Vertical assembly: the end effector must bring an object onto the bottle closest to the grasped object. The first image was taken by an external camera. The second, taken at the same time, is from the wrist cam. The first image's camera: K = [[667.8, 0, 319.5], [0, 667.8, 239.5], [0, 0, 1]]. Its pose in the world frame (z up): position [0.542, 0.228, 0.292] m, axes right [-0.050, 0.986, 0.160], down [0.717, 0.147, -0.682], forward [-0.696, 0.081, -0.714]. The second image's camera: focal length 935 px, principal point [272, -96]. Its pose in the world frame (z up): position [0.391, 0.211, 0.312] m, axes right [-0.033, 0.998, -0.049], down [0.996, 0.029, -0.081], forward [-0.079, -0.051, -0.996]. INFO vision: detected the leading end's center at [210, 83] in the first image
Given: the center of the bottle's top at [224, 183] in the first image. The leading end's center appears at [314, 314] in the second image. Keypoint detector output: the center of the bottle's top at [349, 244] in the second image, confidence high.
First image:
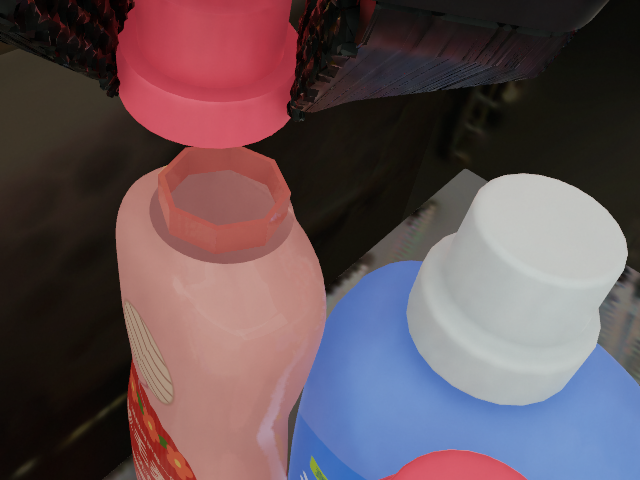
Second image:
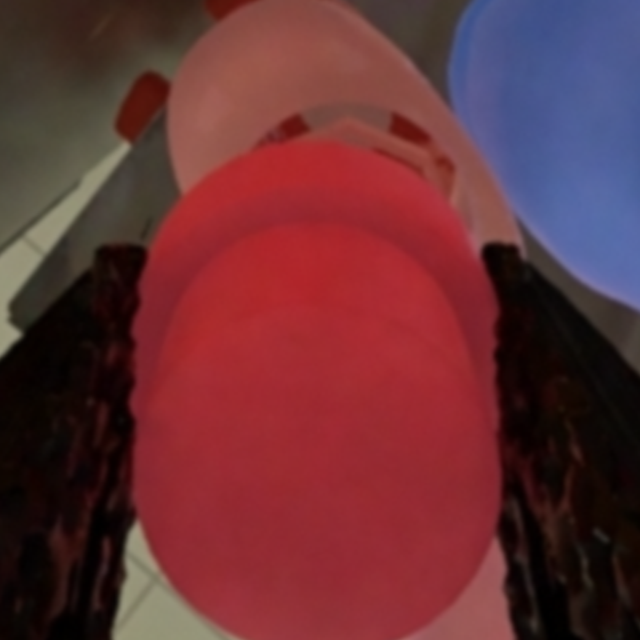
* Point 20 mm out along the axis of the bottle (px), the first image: [230, 113]
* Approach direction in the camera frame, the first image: [-0.16, 0.68, 0.71]
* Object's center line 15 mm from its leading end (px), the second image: [314, 397]
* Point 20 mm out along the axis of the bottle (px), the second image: [356, 295]
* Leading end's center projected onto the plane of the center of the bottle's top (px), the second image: [314, 242]
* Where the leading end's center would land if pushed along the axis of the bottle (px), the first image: [205, 180]
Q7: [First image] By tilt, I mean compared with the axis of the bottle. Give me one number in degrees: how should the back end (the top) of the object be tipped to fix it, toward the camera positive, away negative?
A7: -7°
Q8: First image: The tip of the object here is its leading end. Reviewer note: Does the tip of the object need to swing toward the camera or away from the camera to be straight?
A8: The tip needs to swing 7° toward the camera.
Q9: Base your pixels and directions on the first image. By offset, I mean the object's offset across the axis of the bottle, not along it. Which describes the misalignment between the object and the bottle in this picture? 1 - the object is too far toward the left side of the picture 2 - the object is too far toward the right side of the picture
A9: 1
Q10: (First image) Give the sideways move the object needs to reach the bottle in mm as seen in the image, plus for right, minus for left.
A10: +4.5 mm
